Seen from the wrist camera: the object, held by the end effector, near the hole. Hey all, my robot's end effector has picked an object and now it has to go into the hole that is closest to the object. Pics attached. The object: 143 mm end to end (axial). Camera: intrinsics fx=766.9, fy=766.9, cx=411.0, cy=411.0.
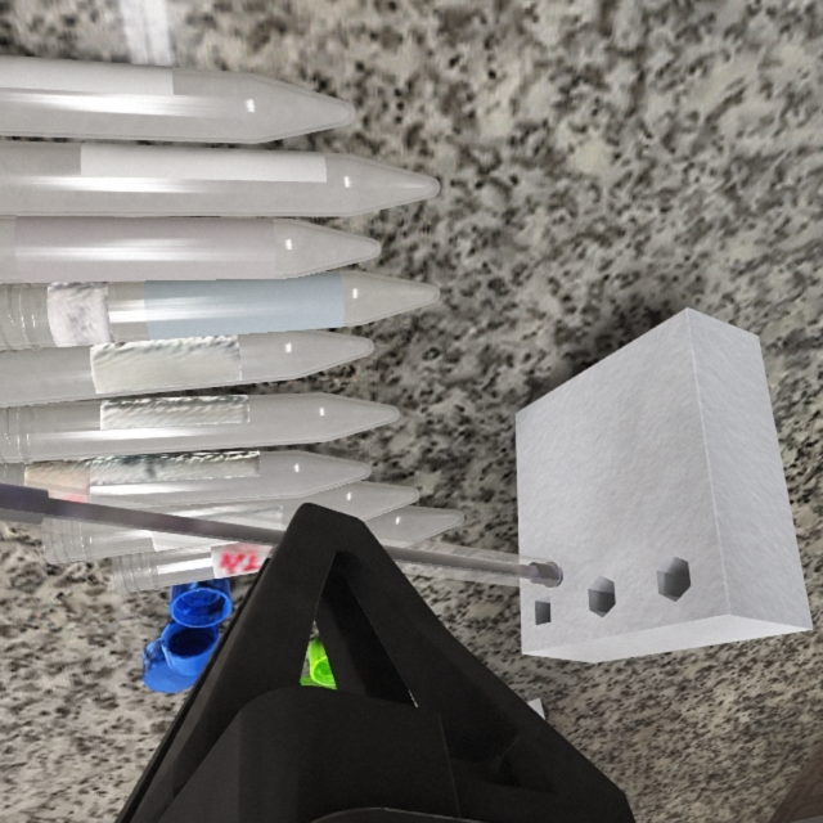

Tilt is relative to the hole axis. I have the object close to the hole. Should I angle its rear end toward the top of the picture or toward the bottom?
Top

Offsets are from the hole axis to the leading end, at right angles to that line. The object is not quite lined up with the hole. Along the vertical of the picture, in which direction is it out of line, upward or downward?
Upward

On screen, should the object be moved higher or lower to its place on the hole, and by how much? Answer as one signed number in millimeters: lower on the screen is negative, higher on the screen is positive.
-3 mm

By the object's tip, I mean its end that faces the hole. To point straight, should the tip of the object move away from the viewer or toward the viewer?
toward

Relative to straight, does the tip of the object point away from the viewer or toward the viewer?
away

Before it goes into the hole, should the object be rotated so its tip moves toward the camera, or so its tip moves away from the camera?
It should be rotated so its tip moves toward the camera.

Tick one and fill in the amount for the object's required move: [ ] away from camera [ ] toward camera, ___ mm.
Toward camera, 3 mm
